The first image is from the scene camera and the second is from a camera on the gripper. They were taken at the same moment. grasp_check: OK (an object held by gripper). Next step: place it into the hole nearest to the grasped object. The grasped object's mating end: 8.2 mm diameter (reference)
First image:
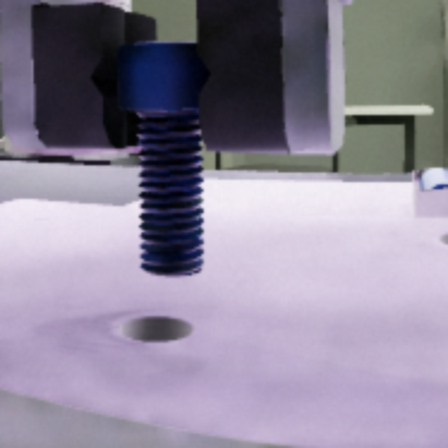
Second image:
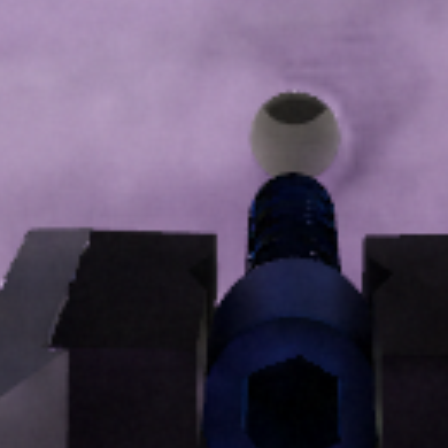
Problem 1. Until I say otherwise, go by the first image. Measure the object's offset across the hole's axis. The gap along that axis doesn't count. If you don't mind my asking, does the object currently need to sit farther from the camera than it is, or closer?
closer
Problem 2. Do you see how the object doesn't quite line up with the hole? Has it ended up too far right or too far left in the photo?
It's ended up too far right.
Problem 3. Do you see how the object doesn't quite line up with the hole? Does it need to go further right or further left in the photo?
It needs to go further left.
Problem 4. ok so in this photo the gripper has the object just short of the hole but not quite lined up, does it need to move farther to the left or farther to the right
farther to the left
